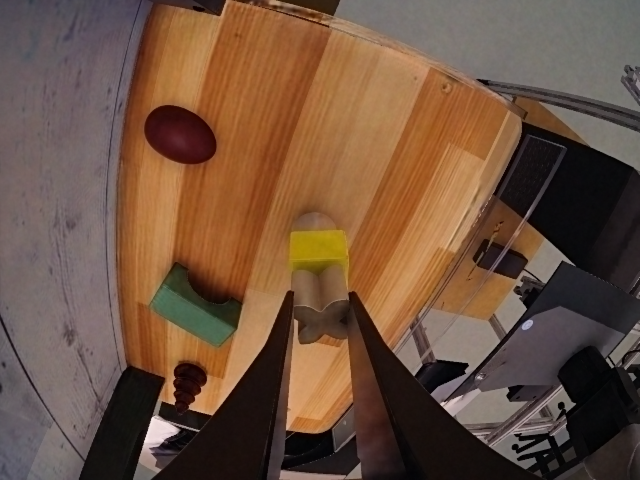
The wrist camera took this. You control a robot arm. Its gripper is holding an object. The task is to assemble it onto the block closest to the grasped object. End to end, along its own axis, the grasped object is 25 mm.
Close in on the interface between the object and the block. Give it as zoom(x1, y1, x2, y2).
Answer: zoom(260, 220, 390, 350)
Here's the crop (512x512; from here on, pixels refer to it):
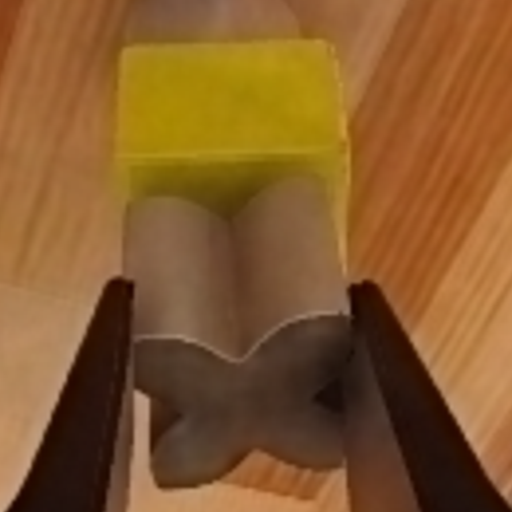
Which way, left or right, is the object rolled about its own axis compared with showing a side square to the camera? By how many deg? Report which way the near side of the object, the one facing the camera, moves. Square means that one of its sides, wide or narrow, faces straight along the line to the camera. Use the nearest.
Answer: Left, 5.3°
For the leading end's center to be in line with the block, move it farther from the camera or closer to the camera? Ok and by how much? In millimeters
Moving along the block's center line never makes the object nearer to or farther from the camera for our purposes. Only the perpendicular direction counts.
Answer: 0 mm
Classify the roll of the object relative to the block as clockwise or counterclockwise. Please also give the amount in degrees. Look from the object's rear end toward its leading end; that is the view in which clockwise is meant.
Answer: Counterclockwise, 7.0°
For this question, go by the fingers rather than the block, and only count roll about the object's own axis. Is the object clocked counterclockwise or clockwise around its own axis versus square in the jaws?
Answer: Counterclockwise
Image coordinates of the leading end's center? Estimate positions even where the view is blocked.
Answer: (238,264)
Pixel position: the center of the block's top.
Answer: (234,252)
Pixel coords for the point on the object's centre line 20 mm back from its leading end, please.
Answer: (245,377)
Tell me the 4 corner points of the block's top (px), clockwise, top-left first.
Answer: (112,158), (349,149), (343,335), (129,343)
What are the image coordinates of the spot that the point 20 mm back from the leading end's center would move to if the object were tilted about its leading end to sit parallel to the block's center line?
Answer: (245,376)
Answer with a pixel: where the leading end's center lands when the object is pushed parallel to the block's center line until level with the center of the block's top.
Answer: (237,249)
